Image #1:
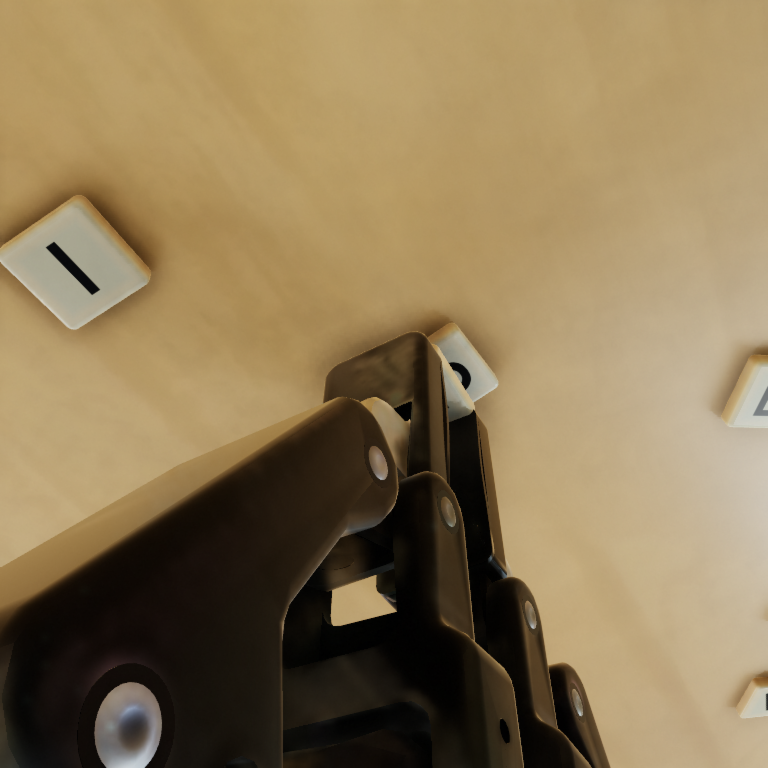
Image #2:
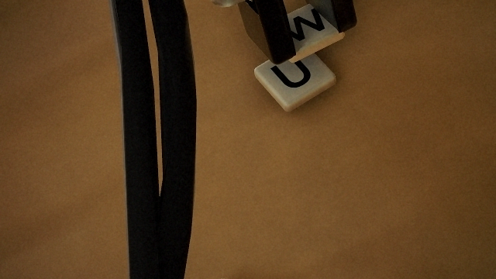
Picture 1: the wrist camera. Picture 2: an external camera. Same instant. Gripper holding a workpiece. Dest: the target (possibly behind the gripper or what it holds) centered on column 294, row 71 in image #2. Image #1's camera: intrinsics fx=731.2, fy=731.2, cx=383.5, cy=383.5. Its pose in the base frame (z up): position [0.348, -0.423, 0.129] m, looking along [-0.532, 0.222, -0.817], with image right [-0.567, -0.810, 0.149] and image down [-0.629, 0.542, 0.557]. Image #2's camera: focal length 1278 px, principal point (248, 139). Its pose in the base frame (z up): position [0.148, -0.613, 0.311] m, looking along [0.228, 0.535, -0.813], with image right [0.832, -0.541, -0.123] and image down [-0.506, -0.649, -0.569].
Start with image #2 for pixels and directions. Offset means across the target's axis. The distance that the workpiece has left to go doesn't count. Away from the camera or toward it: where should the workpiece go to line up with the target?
Toward it

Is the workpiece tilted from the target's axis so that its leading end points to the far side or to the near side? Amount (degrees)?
near side, 13°

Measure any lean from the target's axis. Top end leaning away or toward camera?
away

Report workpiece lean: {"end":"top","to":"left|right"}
{"end":"top","to":"left"}

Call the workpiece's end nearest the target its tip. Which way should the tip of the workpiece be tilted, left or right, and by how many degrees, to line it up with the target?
Left, 6 degrees

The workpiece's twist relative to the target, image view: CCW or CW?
CW
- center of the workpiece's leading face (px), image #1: (413, 389)
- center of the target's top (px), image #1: (442, 382)
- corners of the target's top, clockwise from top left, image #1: (381, 378), (457, 327), (502, 386), (429, 433)
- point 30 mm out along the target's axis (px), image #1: (479, 476)
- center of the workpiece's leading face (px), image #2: (305, 36)
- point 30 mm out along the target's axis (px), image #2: (284, 7)
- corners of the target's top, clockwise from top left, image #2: (251, 67), (302, 37), (337, 75), (285, 107)
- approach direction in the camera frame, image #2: [0.12, 0.57, 0.81]
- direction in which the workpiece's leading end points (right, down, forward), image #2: [0.24, 0.72, 0.65]
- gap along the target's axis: 7.2 mm
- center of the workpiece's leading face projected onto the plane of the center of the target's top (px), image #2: (307, 51)
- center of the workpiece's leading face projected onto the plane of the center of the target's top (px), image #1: (407, 369)

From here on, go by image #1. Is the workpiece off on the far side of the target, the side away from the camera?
No
